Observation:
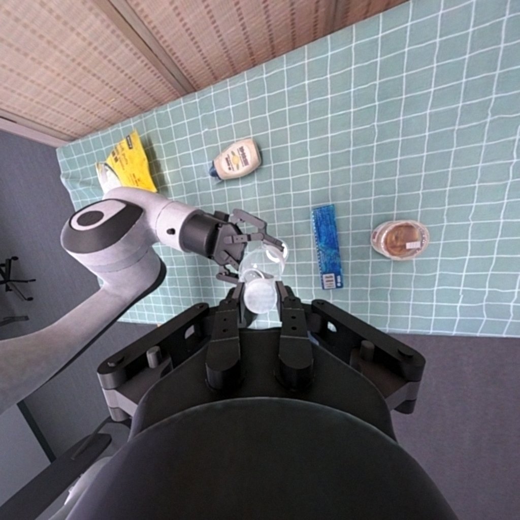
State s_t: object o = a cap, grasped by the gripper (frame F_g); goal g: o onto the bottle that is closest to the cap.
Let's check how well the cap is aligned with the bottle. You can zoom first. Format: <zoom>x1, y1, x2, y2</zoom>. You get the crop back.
<zoom>200, 230, 300, 330</zoom>
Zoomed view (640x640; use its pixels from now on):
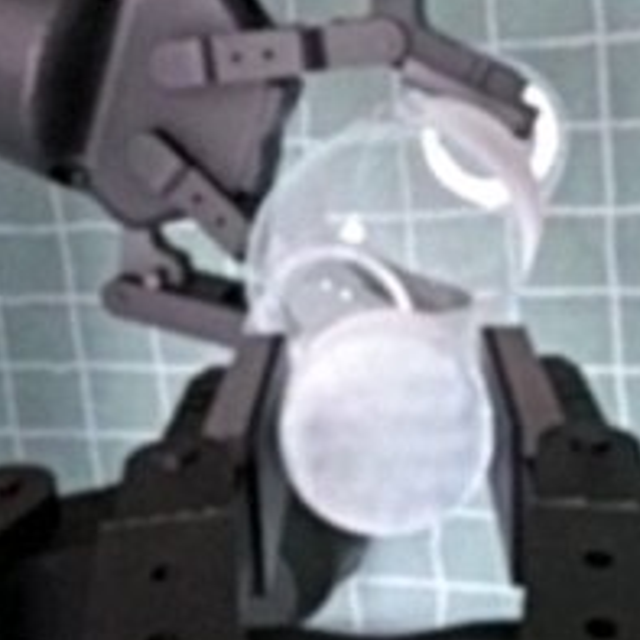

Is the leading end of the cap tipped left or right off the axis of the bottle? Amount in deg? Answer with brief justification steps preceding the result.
Leading end at [385, 403]
10 mm back along its center line: [386, 428]
If it were straight, that would be at [368, 432]
The difference has a component of 17.4 px right
At about 6.79 px/mm, that's 17.4 / 6.79 = 2.6 mm
Its tail end leans asin(2.6 / 10) = 15° that way, so its leading end points left
So: left, 15°

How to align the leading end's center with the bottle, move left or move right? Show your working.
Leading end at [385, 403], bottle at [312, 351]
Gap along the axis ≈ 19.4 mm
Pushed straight on, it lands at [413, 355]
Its miss has a component of 101.9 px right
Scale that way ≈ 5.61 px/mm
Offset = 101.9 / 5.61 = 18.2 mm
So: left

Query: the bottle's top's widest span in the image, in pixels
150 px

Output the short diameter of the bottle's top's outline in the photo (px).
131 px

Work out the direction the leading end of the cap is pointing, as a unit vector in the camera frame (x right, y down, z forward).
[-0.01, -0.15, 0.99]

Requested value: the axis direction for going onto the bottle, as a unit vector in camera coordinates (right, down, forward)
[0.25, -0.23, 0.94]

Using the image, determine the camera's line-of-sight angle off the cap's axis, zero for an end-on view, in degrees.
20°

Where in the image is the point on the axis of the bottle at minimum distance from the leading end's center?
[273, 397]
